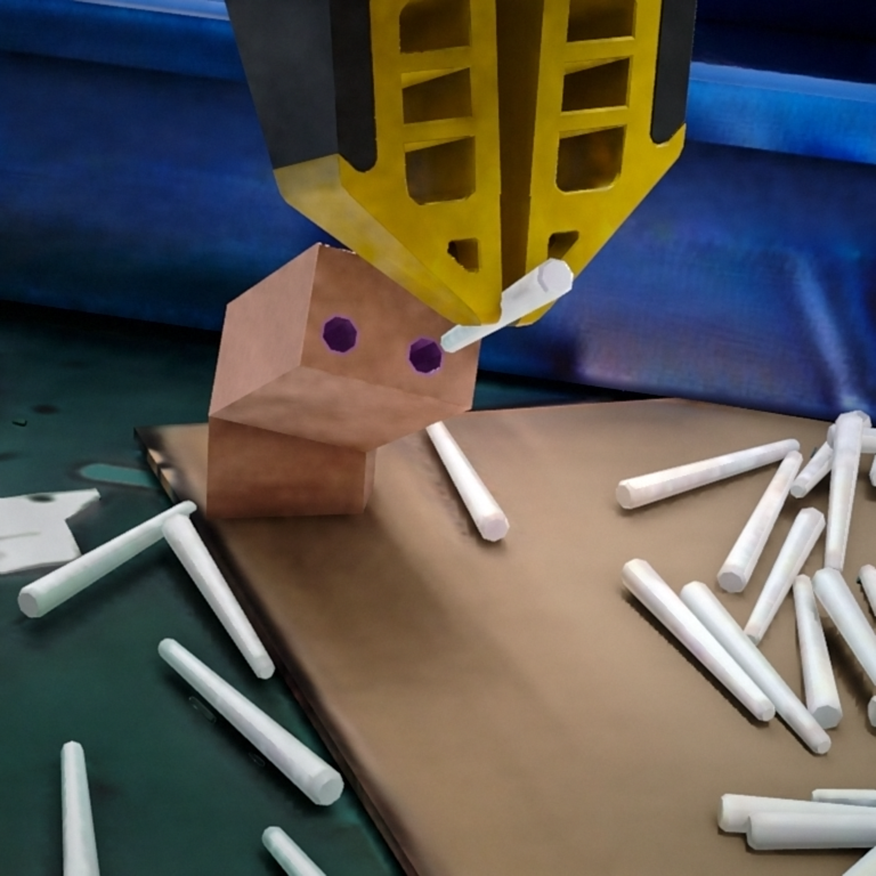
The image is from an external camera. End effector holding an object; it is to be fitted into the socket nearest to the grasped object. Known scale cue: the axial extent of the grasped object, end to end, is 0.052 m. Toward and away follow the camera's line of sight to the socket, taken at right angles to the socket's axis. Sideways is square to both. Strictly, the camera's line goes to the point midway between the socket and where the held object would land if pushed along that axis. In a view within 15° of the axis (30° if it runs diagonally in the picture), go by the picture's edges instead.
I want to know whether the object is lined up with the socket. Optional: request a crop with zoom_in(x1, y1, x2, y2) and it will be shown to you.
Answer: zoom_in(380, 290, 520, 430)
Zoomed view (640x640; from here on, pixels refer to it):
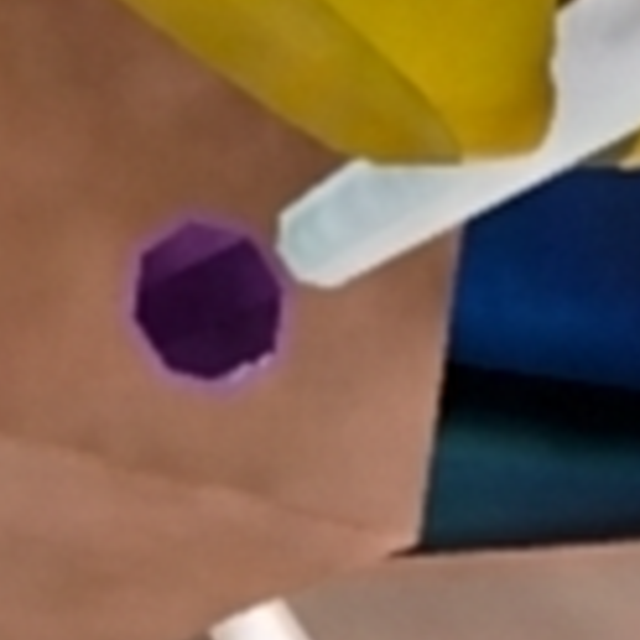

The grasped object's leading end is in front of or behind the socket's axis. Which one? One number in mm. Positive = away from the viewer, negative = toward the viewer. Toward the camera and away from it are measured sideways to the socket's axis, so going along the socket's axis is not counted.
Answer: 0.5

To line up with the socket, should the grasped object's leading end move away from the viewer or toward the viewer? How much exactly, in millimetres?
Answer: Toward, 0.5 mm

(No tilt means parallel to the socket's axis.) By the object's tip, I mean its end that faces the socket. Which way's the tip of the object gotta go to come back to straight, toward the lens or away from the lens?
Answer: Toward

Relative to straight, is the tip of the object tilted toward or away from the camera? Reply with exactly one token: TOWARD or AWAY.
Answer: AWAY
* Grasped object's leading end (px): x=314, y=245
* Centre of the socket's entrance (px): x=208, y=303
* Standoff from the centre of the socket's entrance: 9.3 mm
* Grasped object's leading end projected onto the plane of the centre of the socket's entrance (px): x=216, y=293
